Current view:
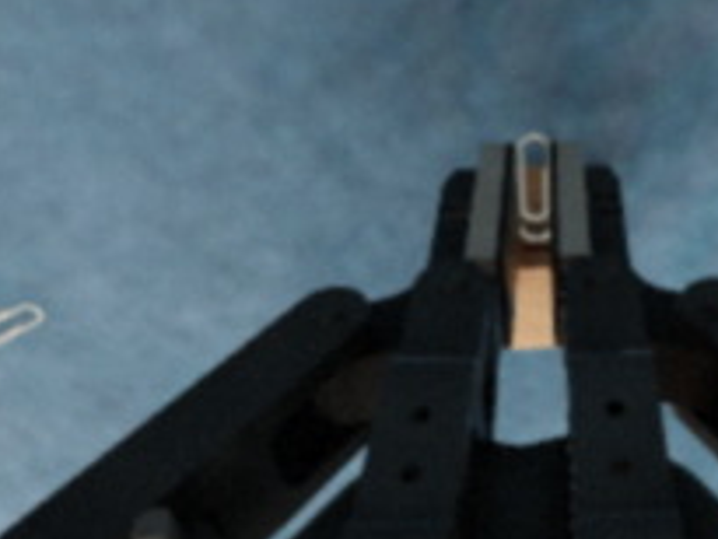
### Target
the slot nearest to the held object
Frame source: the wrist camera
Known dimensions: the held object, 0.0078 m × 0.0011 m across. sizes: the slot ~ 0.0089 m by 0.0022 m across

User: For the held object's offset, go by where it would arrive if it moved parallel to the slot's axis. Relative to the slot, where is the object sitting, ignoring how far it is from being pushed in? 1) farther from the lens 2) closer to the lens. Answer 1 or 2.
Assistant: 1
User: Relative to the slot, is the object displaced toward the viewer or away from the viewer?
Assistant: Away from the viewer
